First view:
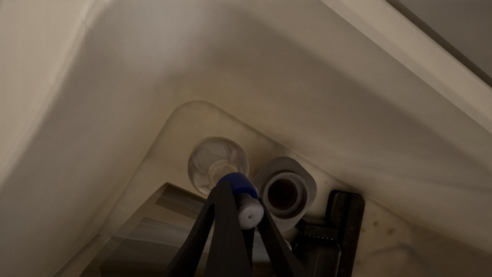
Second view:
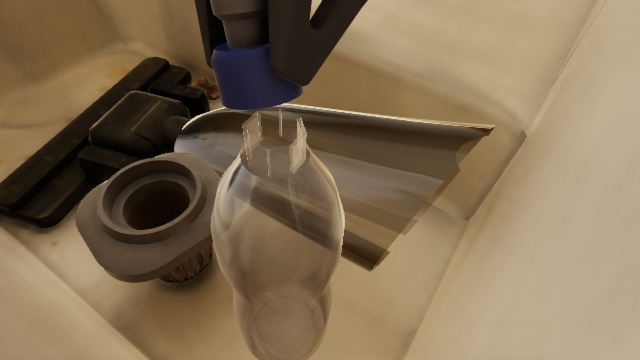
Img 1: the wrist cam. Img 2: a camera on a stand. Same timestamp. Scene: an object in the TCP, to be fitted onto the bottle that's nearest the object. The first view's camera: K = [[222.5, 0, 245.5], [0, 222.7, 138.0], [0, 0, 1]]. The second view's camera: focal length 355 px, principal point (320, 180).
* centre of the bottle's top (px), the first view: (225, 178)
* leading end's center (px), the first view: (232, 189)
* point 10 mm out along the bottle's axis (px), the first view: (227, 180)
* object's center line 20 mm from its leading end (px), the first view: (243, 206)
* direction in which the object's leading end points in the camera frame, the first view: [-0.37, -0.31, 0.87]
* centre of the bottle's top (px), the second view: (274, 128)
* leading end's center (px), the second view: (262, 95)
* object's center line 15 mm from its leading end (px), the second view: (253, 46)
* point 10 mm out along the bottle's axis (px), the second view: (272, 103)
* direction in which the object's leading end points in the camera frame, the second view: [0.11, 0.85, 0.51]
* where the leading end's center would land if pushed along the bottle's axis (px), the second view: (264, 114)
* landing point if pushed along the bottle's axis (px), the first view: (231, 187)
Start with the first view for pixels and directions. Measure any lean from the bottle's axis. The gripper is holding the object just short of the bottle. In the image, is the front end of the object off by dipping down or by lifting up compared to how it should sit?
up
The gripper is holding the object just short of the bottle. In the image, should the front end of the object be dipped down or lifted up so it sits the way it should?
down
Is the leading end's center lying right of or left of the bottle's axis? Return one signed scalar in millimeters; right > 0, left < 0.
4.3
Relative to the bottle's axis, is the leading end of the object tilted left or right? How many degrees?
10.6° left
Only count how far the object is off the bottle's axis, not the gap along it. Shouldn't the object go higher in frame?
Yes
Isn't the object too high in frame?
No
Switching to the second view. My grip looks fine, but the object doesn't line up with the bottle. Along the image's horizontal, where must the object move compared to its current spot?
To the right of it.
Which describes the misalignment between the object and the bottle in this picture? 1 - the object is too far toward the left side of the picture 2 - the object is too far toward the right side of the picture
1
